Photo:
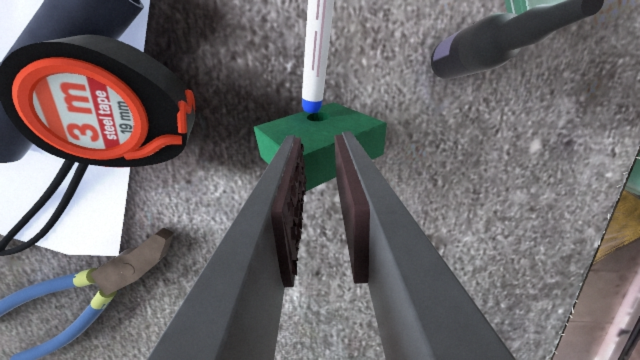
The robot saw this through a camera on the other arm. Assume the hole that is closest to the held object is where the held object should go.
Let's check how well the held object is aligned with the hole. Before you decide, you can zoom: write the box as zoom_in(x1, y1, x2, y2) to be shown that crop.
zoom_in(250, 40, 370, 160)
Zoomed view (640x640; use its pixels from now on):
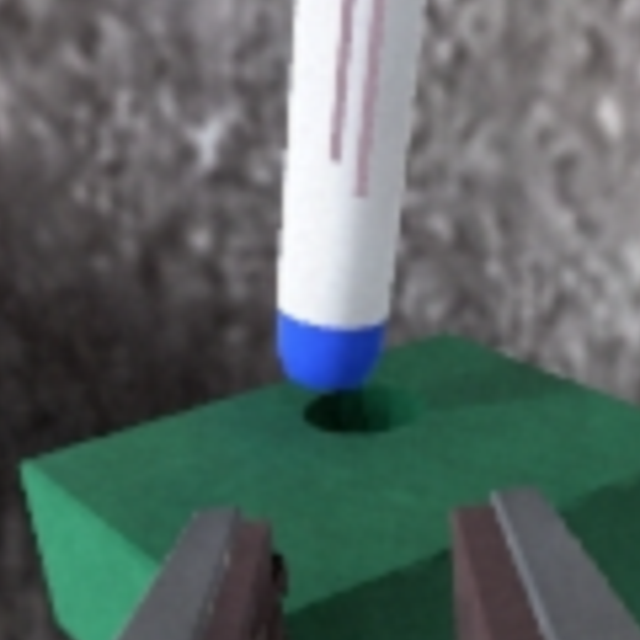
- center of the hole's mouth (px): (364, 409)
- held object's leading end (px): (325, 389)
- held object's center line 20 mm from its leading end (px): (343, 192)
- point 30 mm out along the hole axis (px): (343, 105)
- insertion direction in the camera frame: [0.06, 0.80, 0.59]
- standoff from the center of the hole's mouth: 2.9 mm
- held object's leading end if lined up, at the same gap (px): (362, 383)
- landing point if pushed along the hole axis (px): (327, 415)
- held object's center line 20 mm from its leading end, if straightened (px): (308, 190)

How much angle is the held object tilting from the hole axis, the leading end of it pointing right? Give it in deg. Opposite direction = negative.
-10

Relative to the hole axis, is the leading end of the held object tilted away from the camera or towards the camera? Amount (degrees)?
away, 1 degree

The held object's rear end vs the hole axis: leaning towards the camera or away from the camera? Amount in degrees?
towards, 1 degree

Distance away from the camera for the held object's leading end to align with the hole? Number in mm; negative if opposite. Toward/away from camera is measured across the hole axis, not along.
1.0
